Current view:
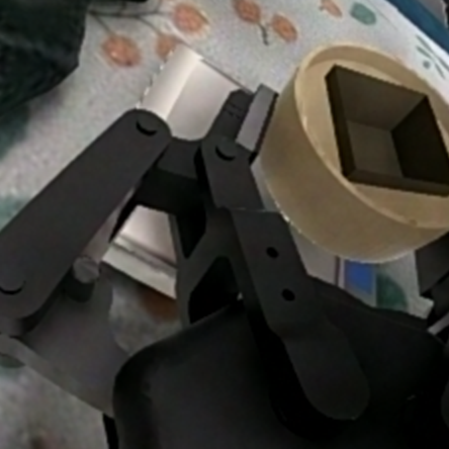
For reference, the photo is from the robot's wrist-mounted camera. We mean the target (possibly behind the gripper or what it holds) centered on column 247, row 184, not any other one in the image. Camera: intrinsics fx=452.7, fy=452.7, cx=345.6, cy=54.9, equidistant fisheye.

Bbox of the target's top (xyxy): [72, 39, 353, 346]
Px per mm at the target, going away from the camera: 1.9
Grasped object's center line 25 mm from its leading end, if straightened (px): [400, 135]
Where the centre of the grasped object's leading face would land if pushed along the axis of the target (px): [280, 221]
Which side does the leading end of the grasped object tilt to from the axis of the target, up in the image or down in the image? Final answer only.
Down
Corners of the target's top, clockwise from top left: [179, 39], [353, 155], [341, 346], [72, 223]
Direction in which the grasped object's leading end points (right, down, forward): [-0.52, 0.67, 0.52]
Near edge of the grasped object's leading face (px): [290, 227]
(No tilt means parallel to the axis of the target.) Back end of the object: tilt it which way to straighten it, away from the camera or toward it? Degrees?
Away from the camera, 6°
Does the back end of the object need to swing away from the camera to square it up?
Yes
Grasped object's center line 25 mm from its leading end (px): [391, 131]
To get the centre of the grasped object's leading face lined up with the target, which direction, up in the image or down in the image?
Up
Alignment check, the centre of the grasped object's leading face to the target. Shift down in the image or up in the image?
Up
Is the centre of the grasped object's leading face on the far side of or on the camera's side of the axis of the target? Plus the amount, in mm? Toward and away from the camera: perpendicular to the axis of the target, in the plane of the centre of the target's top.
Far side, 1 mm
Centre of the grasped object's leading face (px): [347, 174]
